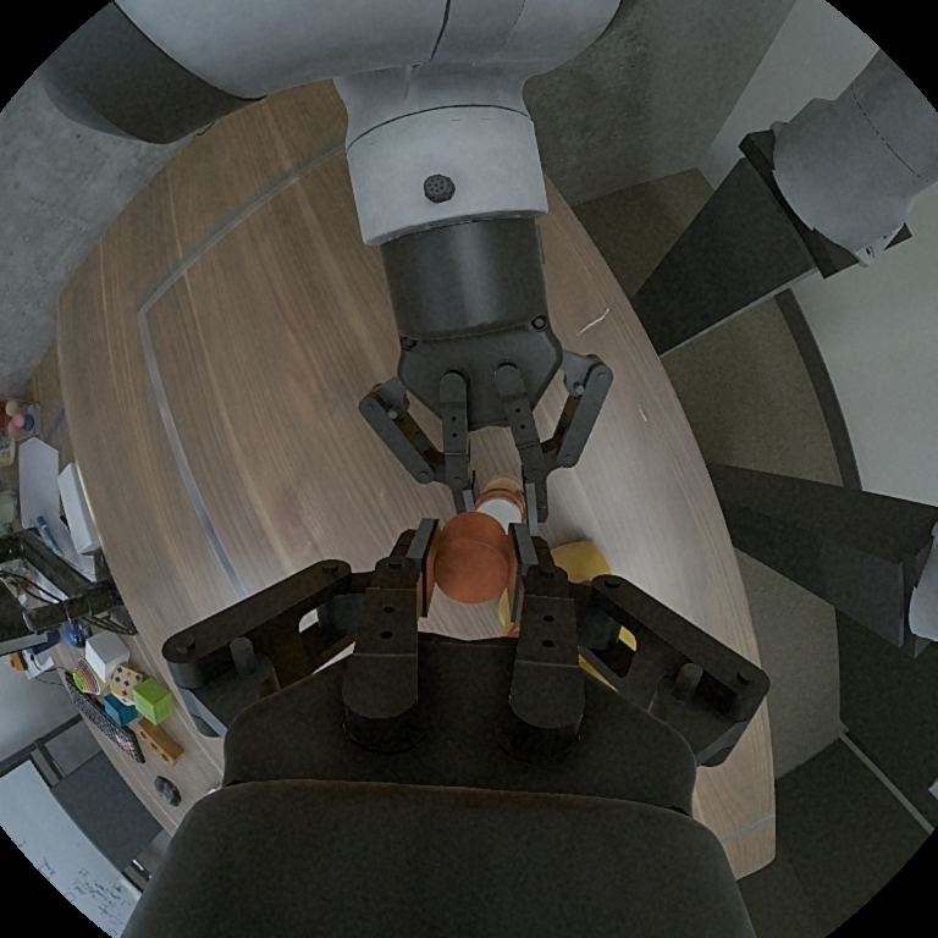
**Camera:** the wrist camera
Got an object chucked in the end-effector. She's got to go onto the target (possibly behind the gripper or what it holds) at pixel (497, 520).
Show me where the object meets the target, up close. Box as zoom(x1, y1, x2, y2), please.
zoom(420, 480, 560, 620)
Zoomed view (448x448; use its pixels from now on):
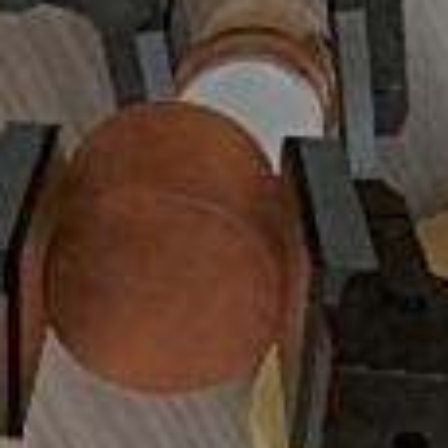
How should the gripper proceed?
Tilt the object's tail end 6° left and 10° up in the image, pivoting on its leading end. Shift the object 7.3 mm right and 1.5 mm up in the image. Then push it straight on.
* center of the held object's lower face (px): (169, 201)
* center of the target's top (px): (247, 128)
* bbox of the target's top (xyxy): [173, 55, 321, 199]
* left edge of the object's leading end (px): (60, 201)
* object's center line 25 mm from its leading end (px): (165, 299)
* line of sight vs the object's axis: 25°
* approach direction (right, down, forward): [0.13, -0.09, 0.99]
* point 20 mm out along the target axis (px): (237, 159)
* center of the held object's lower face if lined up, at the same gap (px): (227, 191)
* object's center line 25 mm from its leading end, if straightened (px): (140, 262)
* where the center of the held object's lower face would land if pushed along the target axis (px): (199, 137)
